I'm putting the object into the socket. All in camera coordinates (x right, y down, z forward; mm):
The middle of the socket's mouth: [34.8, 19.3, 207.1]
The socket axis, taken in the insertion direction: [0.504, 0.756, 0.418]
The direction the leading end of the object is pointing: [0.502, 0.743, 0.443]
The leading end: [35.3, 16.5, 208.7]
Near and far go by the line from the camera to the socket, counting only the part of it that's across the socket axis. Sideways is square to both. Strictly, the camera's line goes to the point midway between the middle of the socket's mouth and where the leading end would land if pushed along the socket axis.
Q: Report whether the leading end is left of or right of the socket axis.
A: Right
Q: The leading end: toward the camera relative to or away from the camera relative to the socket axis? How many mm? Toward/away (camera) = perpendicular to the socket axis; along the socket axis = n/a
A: 3 mm away
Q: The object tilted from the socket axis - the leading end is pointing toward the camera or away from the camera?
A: Away
